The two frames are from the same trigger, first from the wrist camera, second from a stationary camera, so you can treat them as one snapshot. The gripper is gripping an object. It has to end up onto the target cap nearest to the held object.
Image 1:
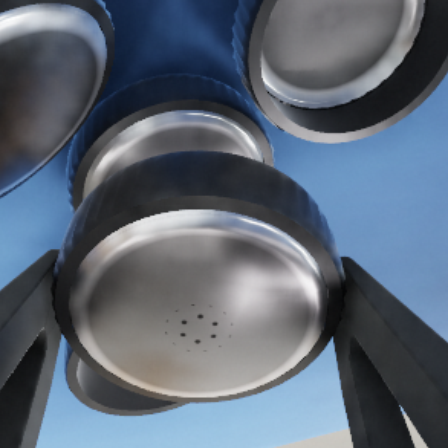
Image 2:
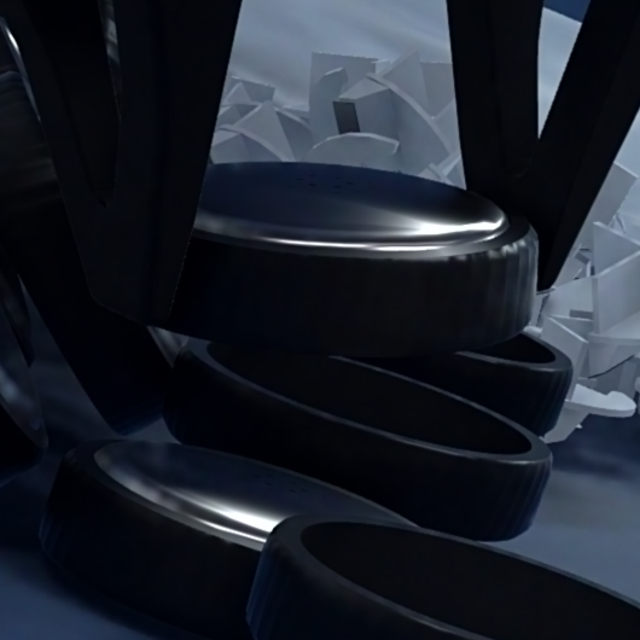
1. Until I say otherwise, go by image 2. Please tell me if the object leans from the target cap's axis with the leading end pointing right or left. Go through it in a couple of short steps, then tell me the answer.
Leading end at (316, 303)
10 mm back along its center line: (321, 229)
If it were straight, that would be at (338, 231)
The difference has a component of 17.0 px left
At about 7.65 px/mm, that's 17.0 / 7.65 = 2.2 mm
Its rear end leans asin(2.2 / 10) = 13° that way, so its leading end points right
Answer: right
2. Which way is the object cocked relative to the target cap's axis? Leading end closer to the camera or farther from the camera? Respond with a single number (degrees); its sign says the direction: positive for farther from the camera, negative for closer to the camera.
6
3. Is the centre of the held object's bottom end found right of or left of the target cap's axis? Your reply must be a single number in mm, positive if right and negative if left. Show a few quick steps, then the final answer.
Leading end at (316, 303), target cap at (280, 482)
Gap along the axis ≈ 24.1 mm
Pushed straight on, it lands at (262, 474)
Its miss has a component of 19.2 px left
Scale that way ≈ 7.56 px/mm
Offset = 19.2 / 7.56 = 2.5 mm
Answer: -2.5
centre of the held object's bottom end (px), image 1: (199, 261)
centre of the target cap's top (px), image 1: (180, 197)
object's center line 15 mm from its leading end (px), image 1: (199, 322)
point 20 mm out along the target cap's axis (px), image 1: (198, 256)
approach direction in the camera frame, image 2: [-0.31, 0.94, 0.17]
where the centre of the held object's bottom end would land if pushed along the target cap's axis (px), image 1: (177, 188)
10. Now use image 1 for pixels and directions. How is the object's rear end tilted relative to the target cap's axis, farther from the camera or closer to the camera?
closer
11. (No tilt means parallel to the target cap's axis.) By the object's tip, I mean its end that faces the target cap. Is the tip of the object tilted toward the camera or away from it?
away
